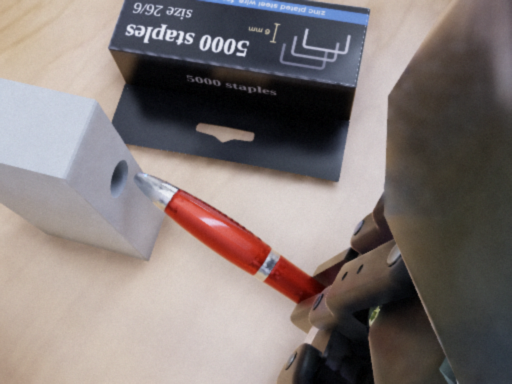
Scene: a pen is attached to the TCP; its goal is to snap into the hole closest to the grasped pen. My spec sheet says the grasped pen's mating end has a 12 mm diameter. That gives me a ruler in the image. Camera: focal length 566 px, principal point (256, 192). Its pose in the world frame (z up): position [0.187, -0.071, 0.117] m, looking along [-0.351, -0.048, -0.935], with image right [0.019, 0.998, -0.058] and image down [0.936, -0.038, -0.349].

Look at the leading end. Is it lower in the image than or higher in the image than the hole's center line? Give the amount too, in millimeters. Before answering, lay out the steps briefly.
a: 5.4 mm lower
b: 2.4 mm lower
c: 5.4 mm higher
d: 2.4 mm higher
Leading end at (135, 175), hole at (119, 178)
Gap along the axis ≈ 3.0 mm
Pushed straight in, it lands at (127, 173)
Its miss has a component of 7.0 px up in the image
Scale that way ≈ 2.94 px/mm
Offset = 7.0 / 2.94 = 2.4 mm
=> d
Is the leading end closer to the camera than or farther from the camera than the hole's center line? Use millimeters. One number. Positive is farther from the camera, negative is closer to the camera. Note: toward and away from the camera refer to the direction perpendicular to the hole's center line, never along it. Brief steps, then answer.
Leading end at (135, 175), hole at (119, 178)
Gap along the axis ≈ 3.0 mm
Pushed straight in, it lands at (127, 173)
Its miss has a component of 6.4 px farther from the camera
Scale that way ≈ 1.11 px/mm
Offset = 6.4 / 1.11 = 5.8 mm
=> 5.8
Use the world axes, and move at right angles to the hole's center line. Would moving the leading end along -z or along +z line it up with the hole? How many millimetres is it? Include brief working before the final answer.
Move down in the image ≈ 2.4 mm, along [0.91, -0.27, -0.30]
Move farther from the camera ≈ -5.8 mm, along [-0.29, 0.09, -0.95]
z: 2.4 × -0.3 + -5.8 × -0.95 = 4.8 mm
=> 4.8 mm +z
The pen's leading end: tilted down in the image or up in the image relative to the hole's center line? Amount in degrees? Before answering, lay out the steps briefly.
Leading end at (135, 175)
50 mm back along its center line: (255, 257)
If it were straight, that would be at (276, 210)
The difference has a component of 51.4 px down in the image
At about 2.96 px/mm, that's 51.4 / 2.96 = 17.4 mm
Its tail end leans asin(17.4 / 50) = 20° that way, so its leading end points up in the image
=> 20° up
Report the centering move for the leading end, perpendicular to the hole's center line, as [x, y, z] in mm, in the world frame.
[3.8, -1.1, 4.8]
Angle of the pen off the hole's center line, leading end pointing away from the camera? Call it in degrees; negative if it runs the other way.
-10
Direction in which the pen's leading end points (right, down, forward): [-0.83, -0.56, -0.01]
